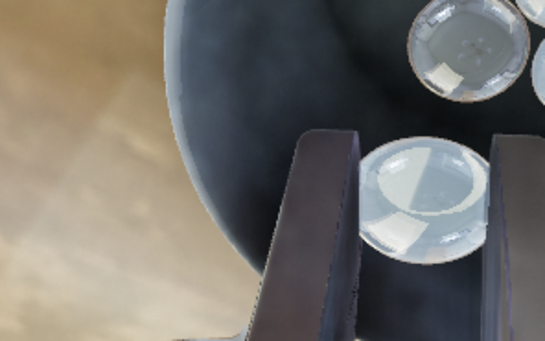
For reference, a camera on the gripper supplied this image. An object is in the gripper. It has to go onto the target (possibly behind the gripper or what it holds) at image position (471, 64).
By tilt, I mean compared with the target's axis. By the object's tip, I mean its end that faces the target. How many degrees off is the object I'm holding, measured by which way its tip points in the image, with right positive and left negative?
4°
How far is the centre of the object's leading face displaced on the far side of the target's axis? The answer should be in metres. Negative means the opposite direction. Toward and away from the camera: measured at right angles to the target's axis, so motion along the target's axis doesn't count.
0.0022
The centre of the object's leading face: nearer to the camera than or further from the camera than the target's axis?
Further
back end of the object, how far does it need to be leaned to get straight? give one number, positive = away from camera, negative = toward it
-8°
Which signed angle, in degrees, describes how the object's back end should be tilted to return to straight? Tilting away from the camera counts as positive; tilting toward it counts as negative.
-8°
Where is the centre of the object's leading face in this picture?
(425, 181)
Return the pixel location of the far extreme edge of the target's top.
(473, 96)
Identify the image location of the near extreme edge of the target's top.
(469, 30)
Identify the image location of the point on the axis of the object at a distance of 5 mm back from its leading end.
(424, 211)
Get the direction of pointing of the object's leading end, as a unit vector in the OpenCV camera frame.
[0.05, -0.66, 0.75]
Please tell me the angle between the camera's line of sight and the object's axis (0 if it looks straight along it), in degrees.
47
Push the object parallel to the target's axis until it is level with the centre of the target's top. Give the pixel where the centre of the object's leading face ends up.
(422, 81)
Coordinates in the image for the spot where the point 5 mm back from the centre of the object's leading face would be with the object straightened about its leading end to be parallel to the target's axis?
(426, 207)
